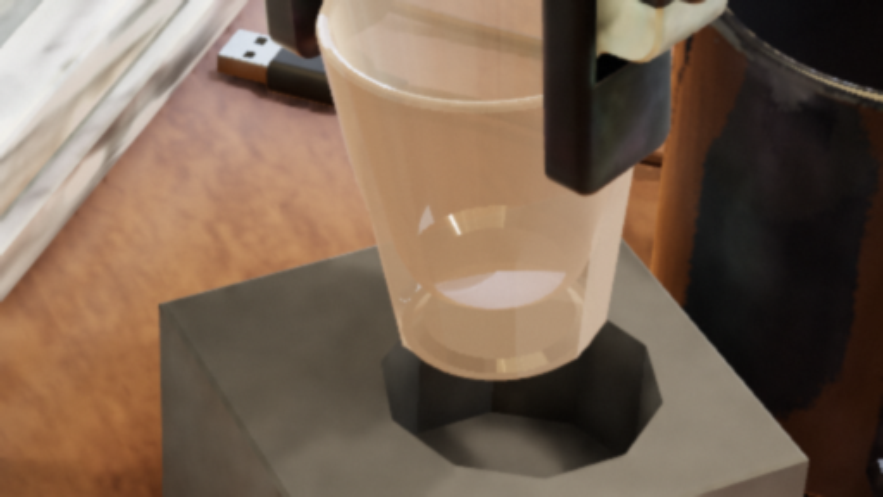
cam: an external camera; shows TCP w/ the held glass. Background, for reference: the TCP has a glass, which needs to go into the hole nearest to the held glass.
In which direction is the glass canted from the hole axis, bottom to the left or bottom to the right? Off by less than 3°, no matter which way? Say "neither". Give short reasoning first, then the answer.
Bottom at (499, 319)
50 mm back along its center line: (489, 66)
If it were straight, that would be at (516, 75)
The difference has a component of 27.3 px to the left
At about 6.33 px/mm, that's 27.3 / 6.33 = 4.3 mm
Its rear end leans asin(4.3 / 50) = 5° that way, so its bottom points to the right
Final answer: right
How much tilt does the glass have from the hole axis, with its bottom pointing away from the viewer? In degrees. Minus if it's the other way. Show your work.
Bottom at (499, 319)
50 mm back along its center line: (489, 66)
If it were straight, that would be at (516, 75)
The difference has a component of 8.3 px away from the viewer
At about 3.63 px/mm, that's 8.3 / 3.63 = 2.3 mm
Its rear end leans asin(2.3 / 50) = 3° that way, so its bottom points toward the viewer
Final answer: -3
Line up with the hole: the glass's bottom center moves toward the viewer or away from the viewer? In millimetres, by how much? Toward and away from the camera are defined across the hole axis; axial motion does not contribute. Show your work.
Bottom at (499, 319), hole at (521, 381)
Gap along the axis ≈ 8.7 mm
Pushed straight in, it lands at (497, 359)
Its miss has a component of 21.0 px away from the viewer
Scale that way ≈ 3.85 px/mm
Offset = 21.0 / 3.85 = 5.5 mm
Final answer: toward, 5.5 mm
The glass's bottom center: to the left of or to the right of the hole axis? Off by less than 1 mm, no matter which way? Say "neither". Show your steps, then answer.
Bottom at (499, 319), hole at (521, 381)
Gap along the axis ≈ 8.7 mm
Pushed straight in, it lands at (497, 359)
Its miss has a component of 25.6 px to the left
Scale that way ≈ 5.92 px/mm
Offset = 25.6 / 5.92 = 4.3 mm
Final answer: left
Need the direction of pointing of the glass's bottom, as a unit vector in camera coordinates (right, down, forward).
[0.04, 0.81, 0.58]
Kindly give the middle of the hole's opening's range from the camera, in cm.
51.6 cm
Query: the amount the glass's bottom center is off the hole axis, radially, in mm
7.0 mm
